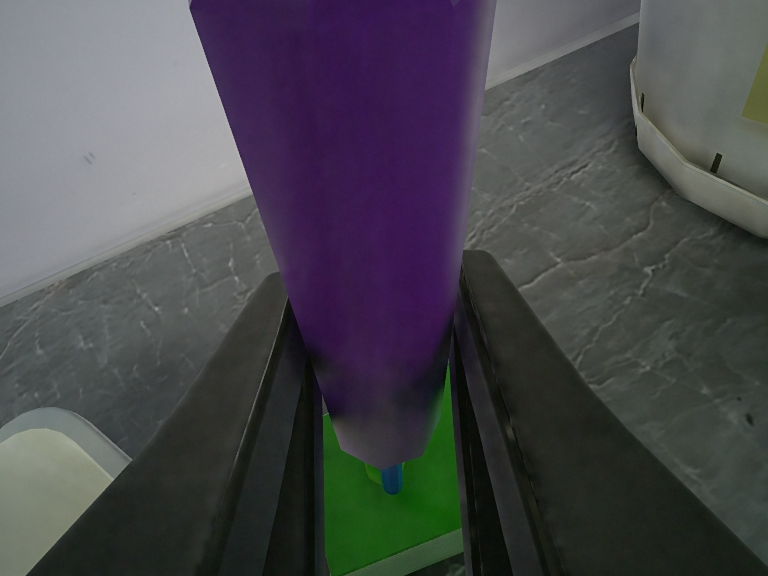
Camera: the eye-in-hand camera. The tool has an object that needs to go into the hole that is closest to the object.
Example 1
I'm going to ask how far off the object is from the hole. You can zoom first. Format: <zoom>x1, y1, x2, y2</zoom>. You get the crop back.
<zoom>300, 396, 480, 576</zoom>
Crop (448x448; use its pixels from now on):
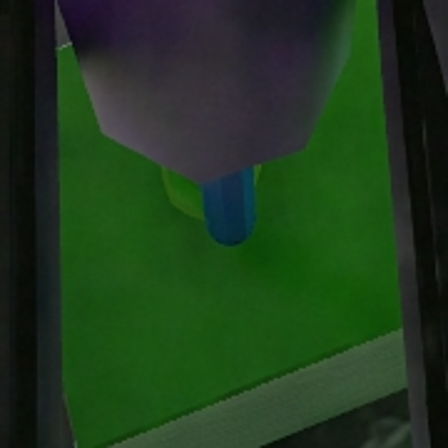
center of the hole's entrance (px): (210, 165)
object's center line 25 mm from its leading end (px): (222, 148)
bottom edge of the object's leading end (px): (230, 249)
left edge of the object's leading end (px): (208, 226)
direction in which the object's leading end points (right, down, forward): [0.04, 0.60, 0.80]
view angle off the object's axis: 14.5°
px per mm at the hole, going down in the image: 9.6
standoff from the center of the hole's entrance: 1.7 mm
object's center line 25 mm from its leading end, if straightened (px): (155, 167)
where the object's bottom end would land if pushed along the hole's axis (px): (235, 229)
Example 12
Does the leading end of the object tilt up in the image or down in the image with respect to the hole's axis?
down
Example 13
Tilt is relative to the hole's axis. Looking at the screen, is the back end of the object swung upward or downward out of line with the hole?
upward
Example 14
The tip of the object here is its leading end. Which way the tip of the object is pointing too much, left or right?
It points too much to the left.
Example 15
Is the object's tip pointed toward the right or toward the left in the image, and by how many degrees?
Toward the left, 13.6°
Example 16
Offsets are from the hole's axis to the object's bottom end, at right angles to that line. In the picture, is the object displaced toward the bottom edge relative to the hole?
Yes
